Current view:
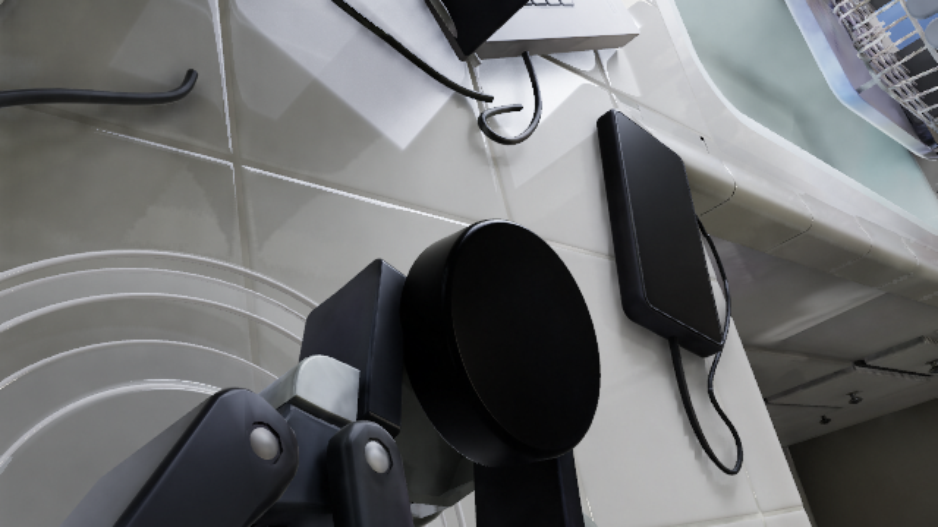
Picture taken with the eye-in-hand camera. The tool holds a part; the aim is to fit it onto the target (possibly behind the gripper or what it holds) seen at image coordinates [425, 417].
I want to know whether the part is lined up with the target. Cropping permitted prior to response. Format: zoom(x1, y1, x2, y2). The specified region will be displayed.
zoom(160, 7, 680, 527)
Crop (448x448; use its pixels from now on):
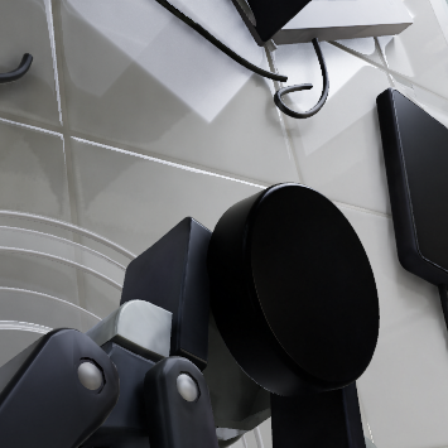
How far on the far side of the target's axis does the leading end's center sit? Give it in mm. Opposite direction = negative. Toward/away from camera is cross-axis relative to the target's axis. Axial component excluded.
-7.3
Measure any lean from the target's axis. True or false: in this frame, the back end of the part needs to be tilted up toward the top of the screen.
True
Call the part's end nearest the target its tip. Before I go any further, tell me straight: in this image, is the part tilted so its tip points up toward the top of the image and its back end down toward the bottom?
Yes
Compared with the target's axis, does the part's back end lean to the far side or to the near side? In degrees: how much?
far side, 1°
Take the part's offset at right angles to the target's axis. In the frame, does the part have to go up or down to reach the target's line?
It has to go down in the frame.
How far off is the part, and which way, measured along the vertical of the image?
7.0 mm toward the top
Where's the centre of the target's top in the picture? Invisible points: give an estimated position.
x=229, y=353
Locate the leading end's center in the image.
x=279, y=293
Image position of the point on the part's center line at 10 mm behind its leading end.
x=314, y=282
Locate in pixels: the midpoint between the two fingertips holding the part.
x=241, y=292
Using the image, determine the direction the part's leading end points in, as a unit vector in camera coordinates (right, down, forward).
[-0.73, 0.31, 0.61]
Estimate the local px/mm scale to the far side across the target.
2.8
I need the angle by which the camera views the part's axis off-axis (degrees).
51°
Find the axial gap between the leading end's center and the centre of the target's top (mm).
30.7 mm
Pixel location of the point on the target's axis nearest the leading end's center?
x=311, y=311
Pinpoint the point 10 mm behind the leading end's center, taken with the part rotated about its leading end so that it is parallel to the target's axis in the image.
x=311, y=276
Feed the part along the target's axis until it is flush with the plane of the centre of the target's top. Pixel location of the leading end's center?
x=198, y=339
